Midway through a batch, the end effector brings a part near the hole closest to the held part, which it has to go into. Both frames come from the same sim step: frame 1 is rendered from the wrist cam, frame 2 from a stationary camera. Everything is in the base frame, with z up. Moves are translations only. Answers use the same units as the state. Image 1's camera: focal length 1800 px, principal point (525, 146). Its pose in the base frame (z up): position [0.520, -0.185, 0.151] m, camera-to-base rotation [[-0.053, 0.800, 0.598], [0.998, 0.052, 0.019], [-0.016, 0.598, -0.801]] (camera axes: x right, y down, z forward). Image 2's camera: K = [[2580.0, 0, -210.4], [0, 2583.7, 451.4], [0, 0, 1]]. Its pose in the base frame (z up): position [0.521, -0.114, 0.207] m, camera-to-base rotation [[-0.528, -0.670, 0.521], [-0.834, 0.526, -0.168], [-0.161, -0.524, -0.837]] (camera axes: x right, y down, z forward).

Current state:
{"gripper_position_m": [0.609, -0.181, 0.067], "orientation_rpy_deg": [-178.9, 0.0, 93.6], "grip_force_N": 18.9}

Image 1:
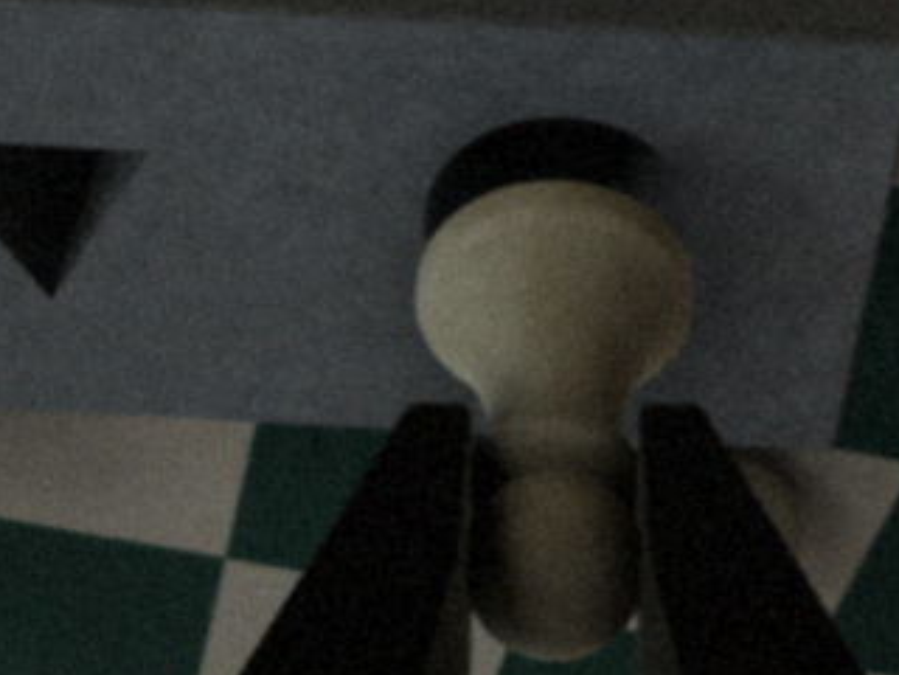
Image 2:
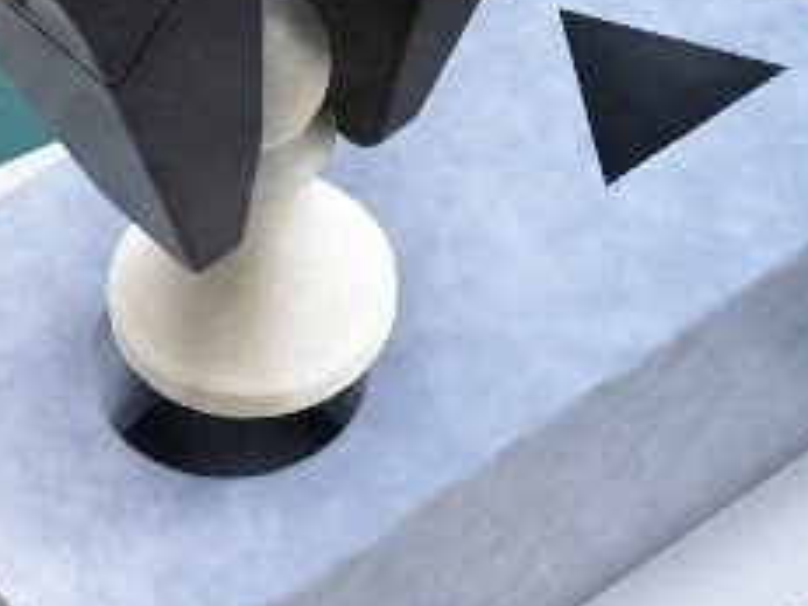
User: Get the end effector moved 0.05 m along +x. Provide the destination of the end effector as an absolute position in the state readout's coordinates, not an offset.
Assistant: [0.659, -0.181, 0.067]
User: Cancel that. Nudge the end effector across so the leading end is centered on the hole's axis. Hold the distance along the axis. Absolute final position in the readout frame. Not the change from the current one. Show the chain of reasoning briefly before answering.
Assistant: Now at [0.609, -0.181, 0.067]
Move by [0.003, 0.000, 0.000]
x: 0.609 + 0.003 = 0.612
y: -0.181 + 0.000 = -0.181
z: 0.067 + 0.000 = 0.067
Answer: [0.612, -0.181, 0.067]
